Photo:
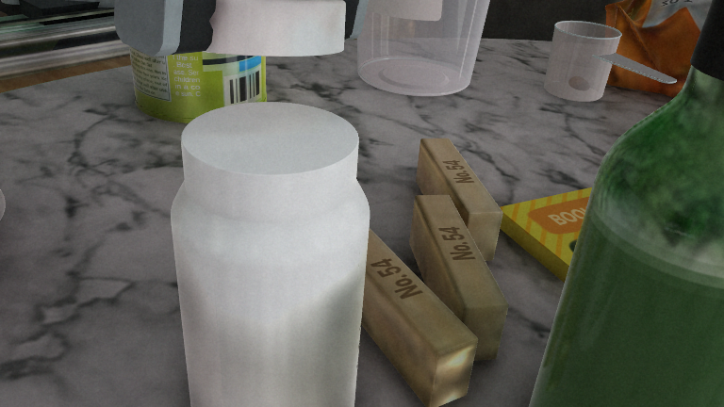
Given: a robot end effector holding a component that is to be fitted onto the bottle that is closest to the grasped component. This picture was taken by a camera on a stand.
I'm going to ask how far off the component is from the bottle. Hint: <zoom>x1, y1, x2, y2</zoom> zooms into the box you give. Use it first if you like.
<zoom>80, 0, 440, 360</zoom>
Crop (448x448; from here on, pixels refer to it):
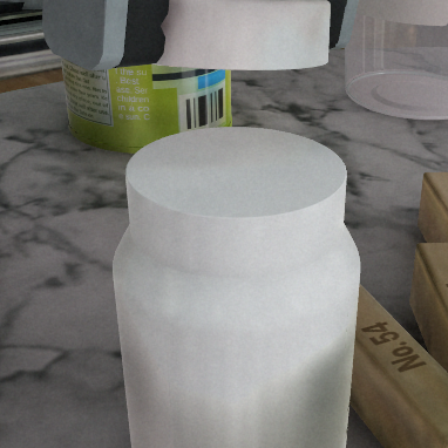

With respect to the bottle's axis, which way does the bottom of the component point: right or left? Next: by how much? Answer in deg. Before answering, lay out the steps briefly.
Bottom at (221, 56)
10 mm back along its center line: (221, 8)
If it were straight, that would be at (220, 10)
The difference has a component of 0.9 px right
At about 4.73 px/mm, that's 0.9 / 4.73 = 0.2 mm
Its back end leans asin(0.2 / 10) = 1° that way, so its bottom points left
Answer: Left, 1°

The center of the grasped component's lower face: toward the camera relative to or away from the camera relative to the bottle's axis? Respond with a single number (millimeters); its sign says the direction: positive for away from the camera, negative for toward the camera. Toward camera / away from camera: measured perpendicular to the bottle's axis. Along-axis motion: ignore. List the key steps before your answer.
Bottom at (221, 56), bottle at (238, 166)
Gap along the axis ≈ 10.2 mm
Pushed straight on, it lands at (222, 100)
Its miss has a component of 65.2 px away from the camera
Scale that way ≈ 1.81 px/mm
Offset = 65.2 / 1.81 = 36.0 mm
Answer: 36.0

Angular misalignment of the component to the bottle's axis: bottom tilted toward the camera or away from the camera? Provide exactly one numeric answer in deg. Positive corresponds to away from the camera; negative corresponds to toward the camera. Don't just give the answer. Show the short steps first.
If it were straight, the component would be seen about 73° from end-on
It's seen about 84° from end-on
Its back end leans 84 - 73 = 11° away from the camera, so its bottom points toward the camera
Answer: -11
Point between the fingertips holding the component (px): (215, 56)
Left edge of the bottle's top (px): (124, 166)
